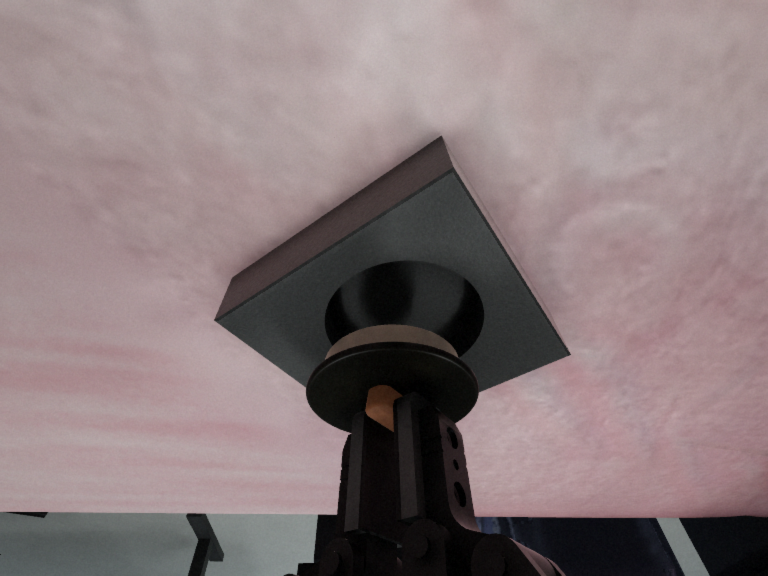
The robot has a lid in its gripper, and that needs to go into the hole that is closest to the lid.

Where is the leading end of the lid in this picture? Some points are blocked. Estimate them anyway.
(391, 366)
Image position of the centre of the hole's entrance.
(404, 325)
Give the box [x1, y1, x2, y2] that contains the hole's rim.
[325, 260, 483, 375]
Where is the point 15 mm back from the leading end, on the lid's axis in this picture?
(392, 403)
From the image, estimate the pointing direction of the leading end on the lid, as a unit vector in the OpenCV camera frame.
[0.00, -0.70, 0.71]
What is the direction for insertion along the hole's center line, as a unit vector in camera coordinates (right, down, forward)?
[-0.02, -0.63, 0.77]
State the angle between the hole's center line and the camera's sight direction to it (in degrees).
44.7°
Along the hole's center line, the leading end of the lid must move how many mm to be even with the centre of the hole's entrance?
15 mm
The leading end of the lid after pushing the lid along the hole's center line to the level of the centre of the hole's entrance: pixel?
(390, 337)
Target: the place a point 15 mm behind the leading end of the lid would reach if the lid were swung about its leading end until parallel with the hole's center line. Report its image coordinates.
(393, 401)
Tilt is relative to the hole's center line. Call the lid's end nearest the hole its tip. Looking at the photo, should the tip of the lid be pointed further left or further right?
It should be pointed further left.
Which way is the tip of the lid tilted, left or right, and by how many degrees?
Right, 1.6 degrees
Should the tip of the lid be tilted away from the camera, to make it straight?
Yes
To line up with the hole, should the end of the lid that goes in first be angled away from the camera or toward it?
away
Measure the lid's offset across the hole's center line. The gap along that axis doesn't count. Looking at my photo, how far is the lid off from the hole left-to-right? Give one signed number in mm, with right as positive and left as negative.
-6 mm
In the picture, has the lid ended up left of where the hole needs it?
Yes
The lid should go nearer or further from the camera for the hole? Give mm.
Nearer, 7 mm.
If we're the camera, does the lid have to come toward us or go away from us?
toward us
